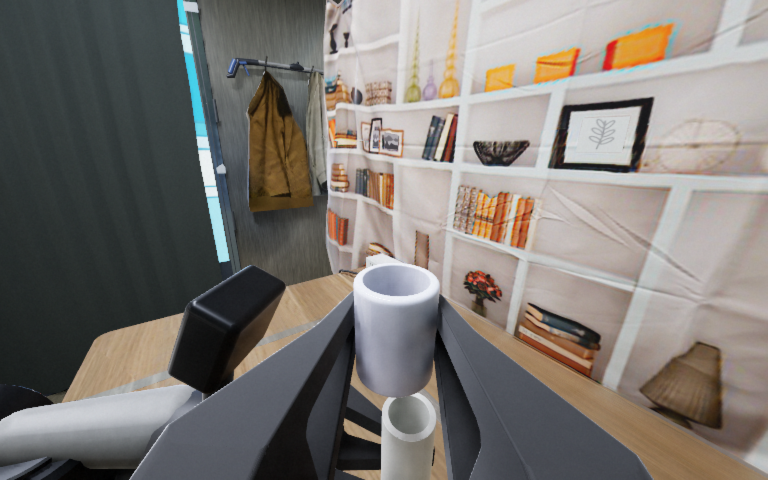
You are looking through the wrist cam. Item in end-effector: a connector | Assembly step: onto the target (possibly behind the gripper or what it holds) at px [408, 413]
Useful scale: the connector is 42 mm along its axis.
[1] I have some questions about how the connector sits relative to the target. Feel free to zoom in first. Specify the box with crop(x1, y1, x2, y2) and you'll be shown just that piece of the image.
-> crop(270, 220, 530, 480)
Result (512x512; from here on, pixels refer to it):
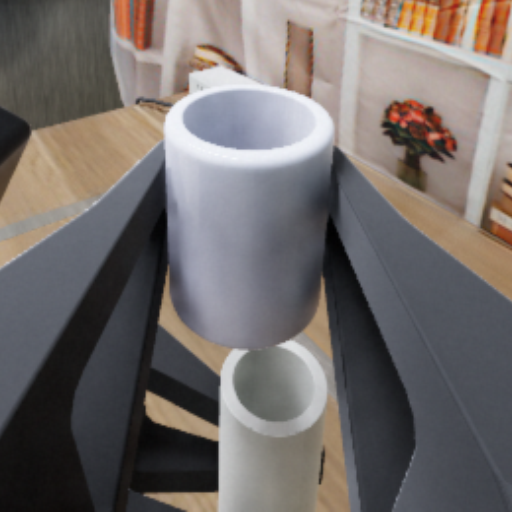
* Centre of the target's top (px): (273, 380)
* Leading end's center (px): (244, 286)
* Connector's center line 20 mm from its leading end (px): (246, 210)
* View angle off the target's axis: 39°
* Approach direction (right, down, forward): [-0.01, 0.95, 0.30]
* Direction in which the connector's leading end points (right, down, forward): [-0.01, 0.95, 0.31]
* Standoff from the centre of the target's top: 29 mm
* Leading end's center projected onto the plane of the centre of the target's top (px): (241, 385)
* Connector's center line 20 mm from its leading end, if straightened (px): (246, 209)

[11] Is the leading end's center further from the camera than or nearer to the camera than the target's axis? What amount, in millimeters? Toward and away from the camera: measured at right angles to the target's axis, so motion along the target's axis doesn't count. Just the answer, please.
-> Nearer, 2 mm

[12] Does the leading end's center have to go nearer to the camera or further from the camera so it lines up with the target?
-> Further

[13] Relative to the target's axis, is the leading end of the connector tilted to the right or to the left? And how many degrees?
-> 0°

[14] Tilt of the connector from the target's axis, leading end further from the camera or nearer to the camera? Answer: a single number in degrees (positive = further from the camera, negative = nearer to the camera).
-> 1
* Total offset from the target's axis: 8 mm
